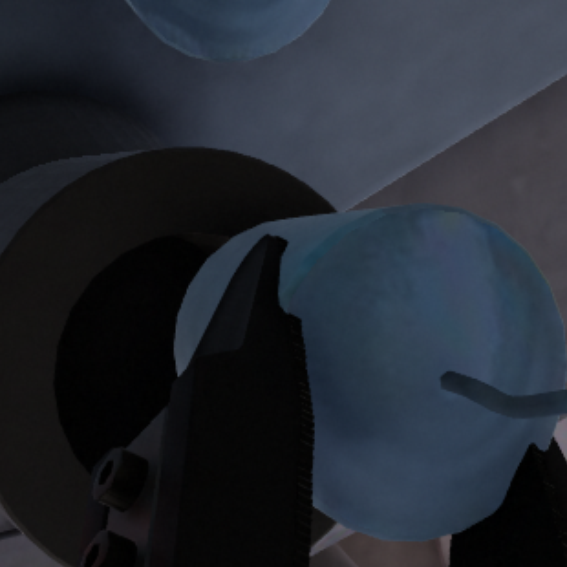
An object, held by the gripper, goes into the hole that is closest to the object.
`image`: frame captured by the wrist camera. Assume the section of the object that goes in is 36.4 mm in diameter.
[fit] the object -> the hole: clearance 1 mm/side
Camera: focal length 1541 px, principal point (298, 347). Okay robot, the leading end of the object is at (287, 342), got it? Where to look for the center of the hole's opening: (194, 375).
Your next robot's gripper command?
Move the object 7.6 mm toward the bottom of the picture and 10.2 mm to the near side. Then guide it straight in.
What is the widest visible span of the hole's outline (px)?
287 px
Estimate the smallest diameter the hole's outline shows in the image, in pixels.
269 px
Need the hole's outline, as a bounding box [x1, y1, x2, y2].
[53, 232, 326, 517]
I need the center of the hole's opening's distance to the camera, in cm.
20.8 cm
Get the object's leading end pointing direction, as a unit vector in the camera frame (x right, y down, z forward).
[-0.39, -0.09, 0.92]
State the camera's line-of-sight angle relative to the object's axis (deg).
23°
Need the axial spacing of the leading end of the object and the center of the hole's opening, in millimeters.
3.7 mm
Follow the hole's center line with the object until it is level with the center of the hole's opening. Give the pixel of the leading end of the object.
(277, 340)
